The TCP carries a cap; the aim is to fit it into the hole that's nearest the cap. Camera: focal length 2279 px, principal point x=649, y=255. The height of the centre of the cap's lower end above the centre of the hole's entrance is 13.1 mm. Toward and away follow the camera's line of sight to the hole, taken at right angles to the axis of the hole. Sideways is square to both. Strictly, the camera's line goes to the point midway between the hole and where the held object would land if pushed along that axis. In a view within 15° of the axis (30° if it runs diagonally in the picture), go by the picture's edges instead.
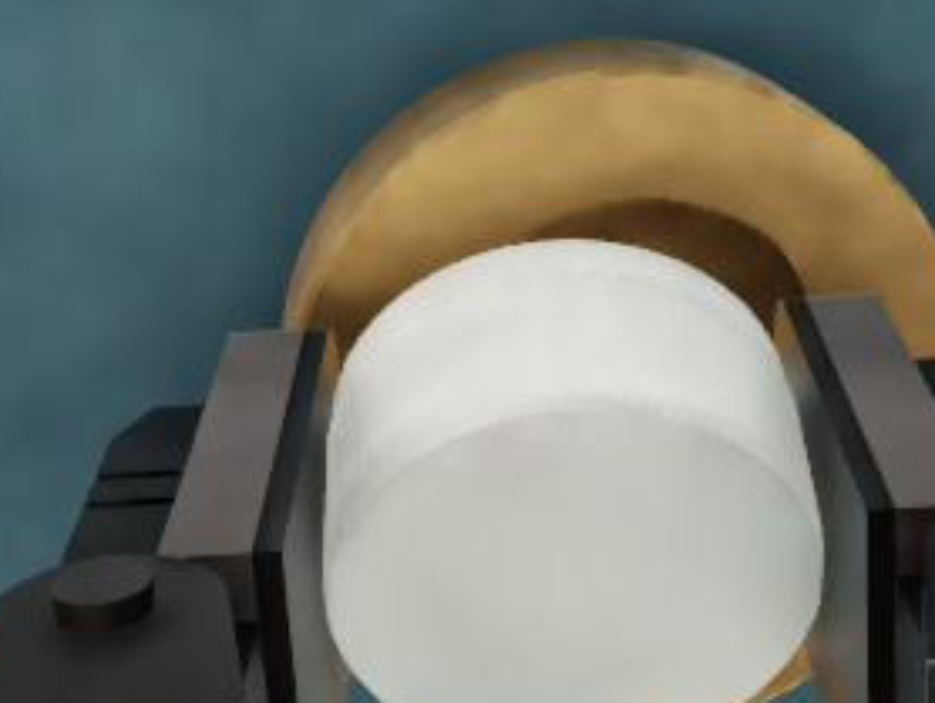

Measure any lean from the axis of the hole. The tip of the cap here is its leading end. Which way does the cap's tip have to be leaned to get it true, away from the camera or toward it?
Away

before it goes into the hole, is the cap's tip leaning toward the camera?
yes

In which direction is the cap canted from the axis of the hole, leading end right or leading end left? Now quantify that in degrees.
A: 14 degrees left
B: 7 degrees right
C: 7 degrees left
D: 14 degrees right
D

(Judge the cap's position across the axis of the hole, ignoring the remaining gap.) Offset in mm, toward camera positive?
7 mm

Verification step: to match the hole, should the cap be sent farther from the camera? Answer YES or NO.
YES

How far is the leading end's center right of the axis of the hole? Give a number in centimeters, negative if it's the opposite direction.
-0.5

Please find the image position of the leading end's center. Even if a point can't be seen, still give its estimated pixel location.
x=561, y=419

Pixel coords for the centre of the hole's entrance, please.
x=638, y=415

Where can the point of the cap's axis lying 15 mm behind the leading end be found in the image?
x=575, y=579

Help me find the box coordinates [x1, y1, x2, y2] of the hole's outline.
[418, 199, 850, 622]

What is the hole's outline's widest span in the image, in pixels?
441 px

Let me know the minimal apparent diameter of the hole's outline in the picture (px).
413 px

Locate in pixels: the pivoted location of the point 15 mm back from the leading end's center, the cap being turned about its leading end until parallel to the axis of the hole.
x=595, y=491
